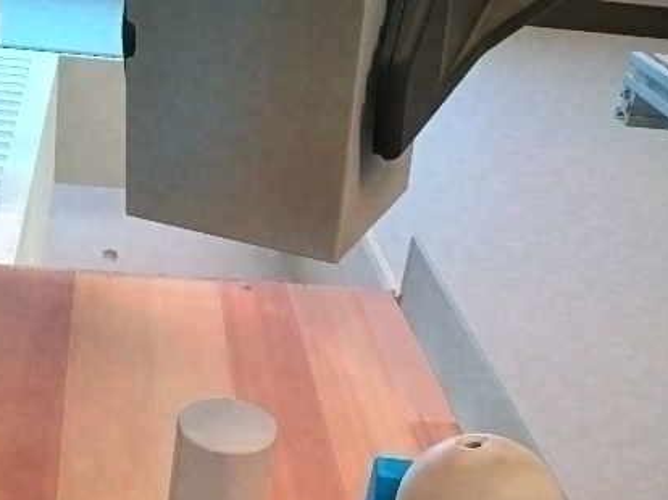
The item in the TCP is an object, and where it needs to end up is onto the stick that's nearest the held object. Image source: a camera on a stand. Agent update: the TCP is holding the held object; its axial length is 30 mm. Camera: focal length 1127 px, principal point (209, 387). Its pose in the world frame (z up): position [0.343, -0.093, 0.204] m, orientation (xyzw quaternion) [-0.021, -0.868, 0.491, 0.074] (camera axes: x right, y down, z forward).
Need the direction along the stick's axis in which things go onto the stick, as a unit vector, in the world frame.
[0.00, 0.00, -1.00]
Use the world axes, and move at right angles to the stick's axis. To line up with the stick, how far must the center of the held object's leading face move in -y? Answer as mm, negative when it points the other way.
2.7
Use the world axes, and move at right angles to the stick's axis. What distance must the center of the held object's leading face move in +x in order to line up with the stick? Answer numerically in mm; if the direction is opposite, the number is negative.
1.2
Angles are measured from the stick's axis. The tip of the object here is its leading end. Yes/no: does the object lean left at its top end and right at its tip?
yes
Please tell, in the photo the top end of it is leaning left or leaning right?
left
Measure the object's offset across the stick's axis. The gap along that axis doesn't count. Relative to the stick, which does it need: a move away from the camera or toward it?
away
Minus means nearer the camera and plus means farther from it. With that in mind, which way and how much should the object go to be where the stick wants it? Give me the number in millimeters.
+2.4 mm
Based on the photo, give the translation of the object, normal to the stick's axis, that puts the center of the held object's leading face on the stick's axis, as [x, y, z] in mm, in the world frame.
[1.2, -2.7, 0.0]
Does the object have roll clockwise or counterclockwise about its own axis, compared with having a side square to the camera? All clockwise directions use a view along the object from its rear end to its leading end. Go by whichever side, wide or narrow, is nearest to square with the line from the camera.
Clockwise
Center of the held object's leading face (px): (271, 203)
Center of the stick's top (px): (227, 423)
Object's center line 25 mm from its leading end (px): (286, 4)
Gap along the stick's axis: 35.8 mm
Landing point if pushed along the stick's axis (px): (238, 433)
